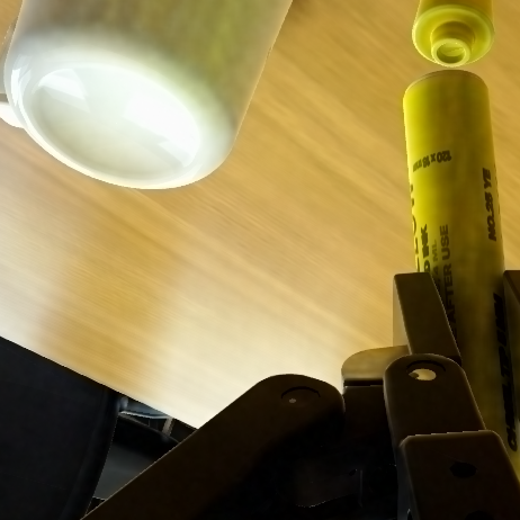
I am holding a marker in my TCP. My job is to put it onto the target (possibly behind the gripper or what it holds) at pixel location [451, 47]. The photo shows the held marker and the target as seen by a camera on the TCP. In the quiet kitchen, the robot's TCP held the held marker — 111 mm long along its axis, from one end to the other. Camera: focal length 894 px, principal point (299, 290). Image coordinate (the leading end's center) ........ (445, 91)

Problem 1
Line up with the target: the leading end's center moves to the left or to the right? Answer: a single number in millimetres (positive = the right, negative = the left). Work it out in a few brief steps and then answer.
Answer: Leading end at (445, 91), target at (451, 47)
Gap along the axis ≈ 15.3 mm
Pushed straight on, it lands at (450, 41)
Its miss has a component of 2.2 px to the left
Scale that way ≈ 4.49 px/mm
Offset = 2.2 / 4.49 = 0.5 mm
Answer: +0.5

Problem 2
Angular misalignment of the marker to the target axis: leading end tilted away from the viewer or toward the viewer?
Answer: Toward

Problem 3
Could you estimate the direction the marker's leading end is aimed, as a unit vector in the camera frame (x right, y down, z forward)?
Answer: [-0.02, -0.94, 0.35]

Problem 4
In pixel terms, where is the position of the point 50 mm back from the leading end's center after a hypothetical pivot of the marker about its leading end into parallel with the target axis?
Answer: (425, 288)
